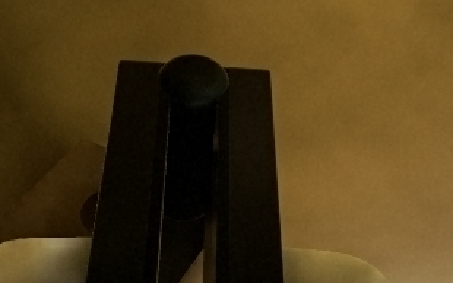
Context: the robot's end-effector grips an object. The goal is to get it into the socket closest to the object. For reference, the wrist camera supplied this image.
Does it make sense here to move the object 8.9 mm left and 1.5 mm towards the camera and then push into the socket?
Not yet. Swing the object's rear end 3° away from the camera, pivoting on its leading end. Then make that move, and slide it straight in.
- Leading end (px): (181, 201)
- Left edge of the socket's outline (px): (80, 212)
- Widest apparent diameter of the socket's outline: 72 px
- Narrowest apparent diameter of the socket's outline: 54 px
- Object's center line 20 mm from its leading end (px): (192, 99)
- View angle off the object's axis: 40°
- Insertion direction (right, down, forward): [-0.13, 0.77, 0.62]
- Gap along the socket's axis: 1.3 mm
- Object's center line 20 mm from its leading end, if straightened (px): (192, 94)
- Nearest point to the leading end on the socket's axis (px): (116, 207)
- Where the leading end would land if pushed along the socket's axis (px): (181, 208)
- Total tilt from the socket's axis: 3°
